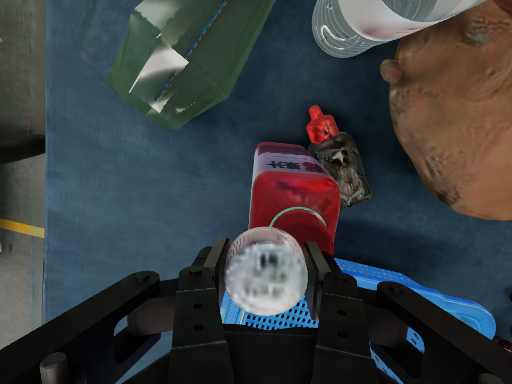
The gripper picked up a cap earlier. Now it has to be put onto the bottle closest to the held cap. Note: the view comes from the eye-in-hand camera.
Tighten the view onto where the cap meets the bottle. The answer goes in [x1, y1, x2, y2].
[80, 120, 340, 380]
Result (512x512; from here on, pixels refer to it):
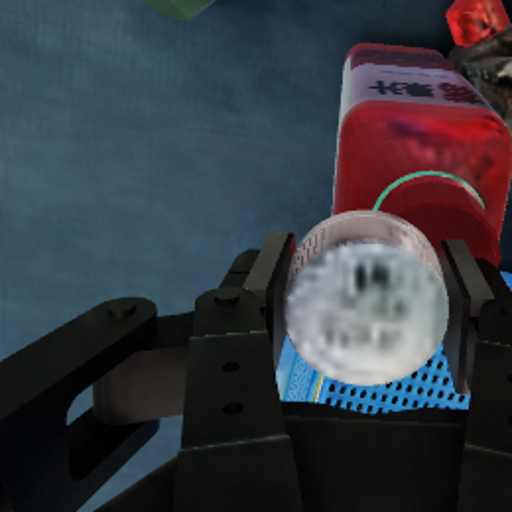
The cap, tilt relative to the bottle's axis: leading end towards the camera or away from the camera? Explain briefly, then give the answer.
If it were straight, the cap would be seen about 33° from end-on
It's seen about 29° from end-on
Its rear end leans 33 - 29 = 4° towards the camera, so its leading end points away from the camera
=> Away
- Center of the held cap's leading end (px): (364, 281)
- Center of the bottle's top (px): (437, 258)
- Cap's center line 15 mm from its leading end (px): (365, 313)
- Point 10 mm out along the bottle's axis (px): (442, 278)
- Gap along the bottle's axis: 5.8 mm
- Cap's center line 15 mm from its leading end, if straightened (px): (365, 316)
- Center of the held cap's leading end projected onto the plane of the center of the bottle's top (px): (364, 269)
